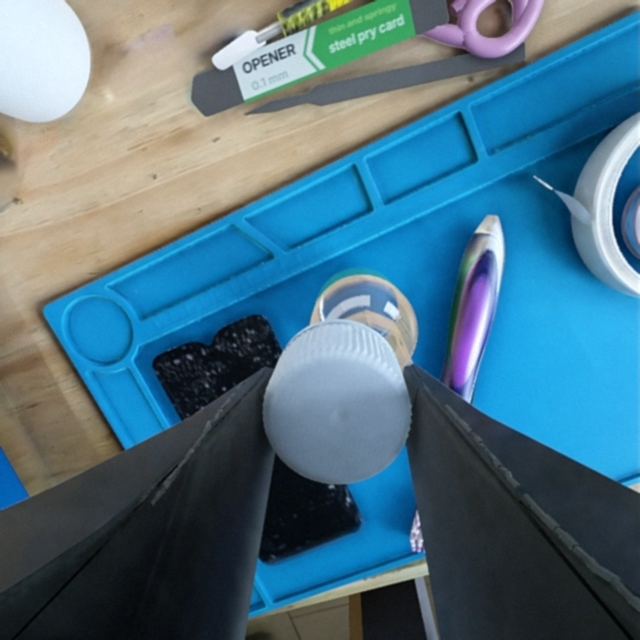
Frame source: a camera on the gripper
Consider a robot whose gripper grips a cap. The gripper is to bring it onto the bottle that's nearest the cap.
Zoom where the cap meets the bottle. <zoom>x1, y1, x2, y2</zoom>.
<zoom>160, 200, 420, 460</zoom>
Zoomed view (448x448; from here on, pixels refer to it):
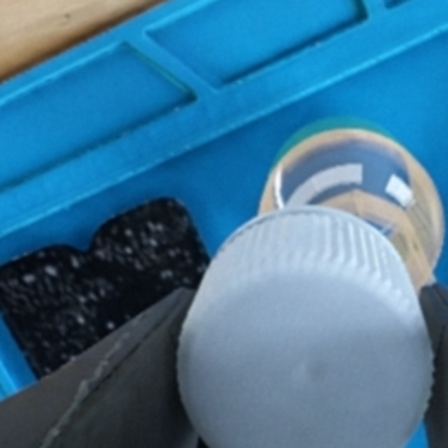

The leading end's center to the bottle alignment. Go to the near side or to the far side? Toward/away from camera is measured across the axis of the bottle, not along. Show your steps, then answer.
Leading end at (307, 306), bottle at (362, 281)
Gap along the axis ≈ 22.9 mm
Pushed straight on, it lands at (307, 262)
Its miss has a component of 24.4 px to the near side
Scale that way ≈ 5.23 px/mm
Offset = 24.4 / 5.23 = 4.7 mm
Answer: Far side

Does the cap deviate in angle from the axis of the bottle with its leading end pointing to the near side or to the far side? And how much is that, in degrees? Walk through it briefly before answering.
If it were straight, the cap would be seen about 21° from end-on
It's seen about 22° from end-on
Its tail end leans 22 - 21 = 1° to the far side, so its leading end points to the near side
Answer: 1° to the near side

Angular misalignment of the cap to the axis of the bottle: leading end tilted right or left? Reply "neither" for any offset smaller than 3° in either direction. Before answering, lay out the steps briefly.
Leading end at (307, 306)
20 mm back along its center line: (303, 368)
If it were straight, that would be at (306, 364)
The difference has a component of 3.0 px left
At about 8.13 px/mm, that's 3.0 / 8.13 = 0.4 mm
Its tail end leans asin(0.4 / 20) = 1° that way, so its leading end points right
Answer: neither

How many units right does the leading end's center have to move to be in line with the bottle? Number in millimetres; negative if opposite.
9.5
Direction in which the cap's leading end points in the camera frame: [0.06, -0.24, 0.97]
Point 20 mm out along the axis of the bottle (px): (371, 322)
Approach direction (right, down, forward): [0.05, -0.21, 0.98]
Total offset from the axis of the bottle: 10.6 mm
